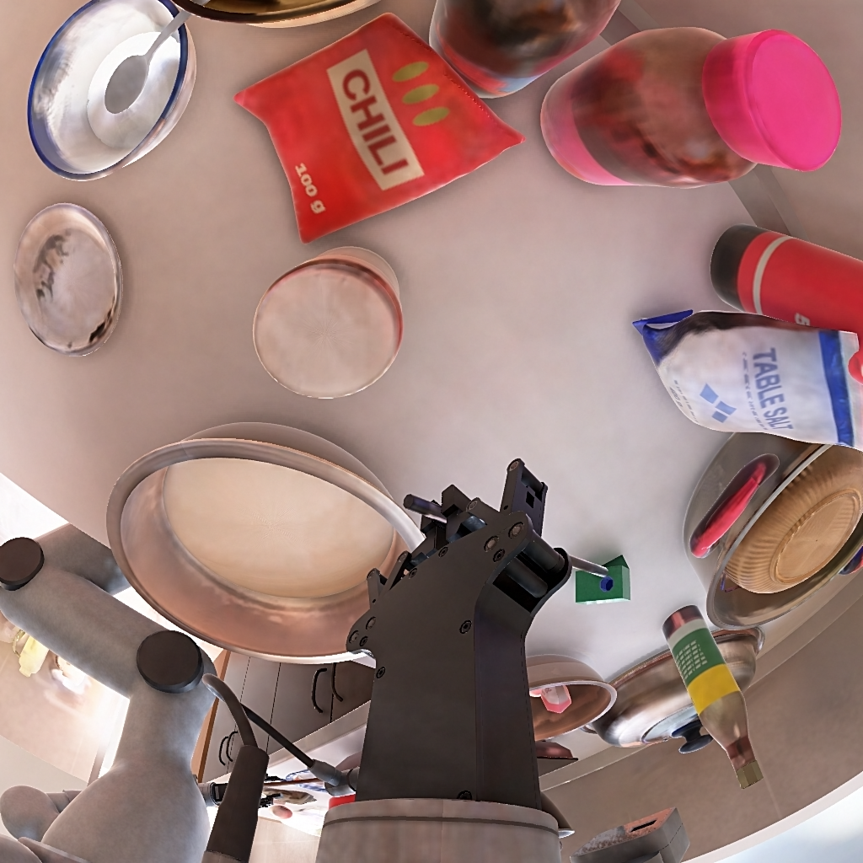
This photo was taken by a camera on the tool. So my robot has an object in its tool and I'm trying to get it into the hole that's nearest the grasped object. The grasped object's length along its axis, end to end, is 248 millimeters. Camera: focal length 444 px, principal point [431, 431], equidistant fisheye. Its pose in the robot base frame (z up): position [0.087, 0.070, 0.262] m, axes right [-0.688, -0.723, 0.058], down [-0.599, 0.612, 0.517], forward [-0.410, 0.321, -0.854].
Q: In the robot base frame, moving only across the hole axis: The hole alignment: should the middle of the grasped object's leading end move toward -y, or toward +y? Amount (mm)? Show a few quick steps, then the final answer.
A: Move toward the bottom of the picture ≈ 8.8 mm, along [-0.19, 0.80, 0.57]
Move further from the camera ≈ -1.0 mm, along [0.26, 0.60, -0.76]
y: 8.8 × 0.8 + -1.0 × 0.6 = 6.4 mm
Answer: +y, 6.4 mm

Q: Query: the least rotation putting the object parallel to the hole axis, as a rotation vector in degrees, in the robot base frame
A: [0, 1, -1]

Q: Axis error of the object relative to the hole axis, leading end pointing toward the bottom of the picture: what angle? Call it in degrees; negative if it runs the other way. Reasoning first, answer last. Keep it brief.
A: Leading end at [604, 572]
50 mm back along its center line: [584, 565]
If it were straight, that would be at [584, 563]
The difference has a component of 1.9 px toward the bottom of the picture
At about 1.3 px/mm, that's 1.9 / 1.3 = 1.5 mm
Its back end leans asin(1.5 / 50) = 2° that way, so its leading end points toward the top of the picture
Answer: -2

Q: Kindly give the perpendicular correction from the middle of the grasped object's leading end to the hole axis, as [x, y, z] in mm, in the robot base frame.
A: [-2.0, 6.4, 5.7]

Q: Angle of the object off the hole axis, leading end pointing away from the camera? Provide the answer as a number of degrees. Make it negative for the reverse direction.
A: 0

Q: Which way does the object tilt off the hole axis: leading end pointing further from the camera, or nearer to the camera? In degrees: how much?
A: 0°

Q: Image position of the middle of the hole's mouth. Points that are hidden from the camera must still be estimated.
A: [606, 584]

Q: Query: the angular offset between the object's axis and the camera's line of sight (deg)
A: 20°

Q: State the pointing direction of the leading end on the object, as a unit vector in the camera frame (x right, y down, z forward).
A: [0.64, 0.37, 0.67]

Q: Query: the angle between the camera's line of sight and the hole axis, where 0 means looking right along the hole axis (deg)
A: 19°

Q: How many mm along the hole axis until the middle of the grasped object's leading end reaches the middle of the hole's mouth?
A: Hard to tell from this far: roughly 0 to 35 mm. A closer look would settle it.

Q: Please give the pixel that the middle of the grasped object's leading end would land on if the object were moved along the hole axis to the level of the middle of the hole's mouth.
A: [609, 574]
